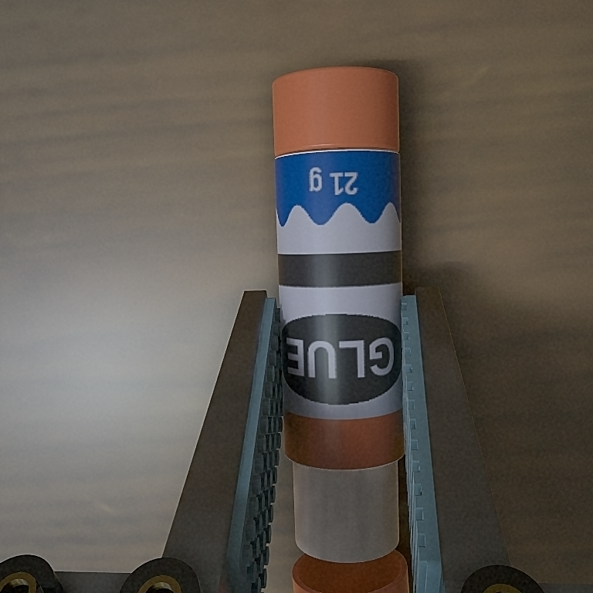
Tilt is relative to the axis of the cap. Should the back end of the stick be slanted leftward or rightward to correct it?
It should be slanted leftward.

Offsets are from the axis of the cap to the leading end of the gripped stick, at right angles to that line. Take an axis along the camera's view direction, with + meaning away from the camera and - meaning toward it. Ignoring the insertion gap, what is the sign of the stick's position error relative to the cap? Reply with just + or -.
-

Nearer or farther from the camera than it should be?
nearer

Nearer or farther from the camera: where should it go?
farther
